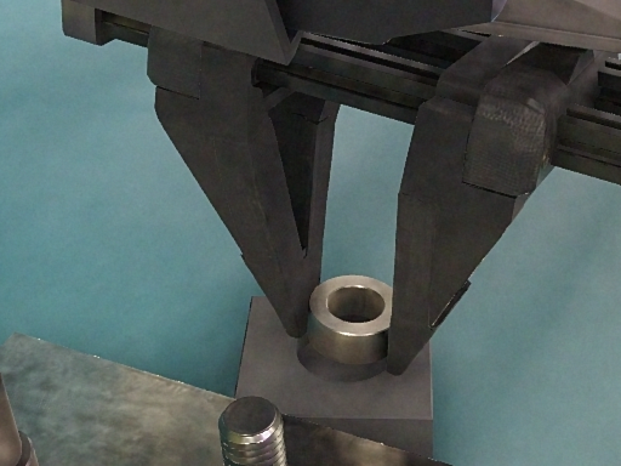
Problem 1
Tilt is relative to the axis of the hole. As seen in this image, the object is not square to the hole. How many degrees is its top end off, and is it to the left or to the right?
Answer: 4.8 degrees, to the right
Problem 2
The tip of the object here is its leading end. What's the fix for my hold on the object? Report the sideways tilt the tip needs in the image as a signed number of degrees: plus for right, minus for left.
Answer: 4.8°
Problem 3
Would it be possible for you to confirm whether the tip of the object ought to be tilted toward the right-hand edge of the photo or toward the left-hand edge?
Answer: It ought to be tilted toward the right-hand edge.
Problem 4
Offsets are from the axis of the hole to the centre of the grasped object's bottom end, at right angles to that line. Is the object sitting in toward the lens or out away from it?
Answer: in
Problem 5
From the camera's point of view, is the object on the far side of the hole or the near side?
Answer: The near side
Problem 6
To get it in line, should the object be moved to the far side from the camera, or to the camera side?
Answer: To the far side from the camera, 1.2 mm.
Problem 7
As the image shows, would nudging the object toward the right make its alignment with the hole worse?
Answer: Yes
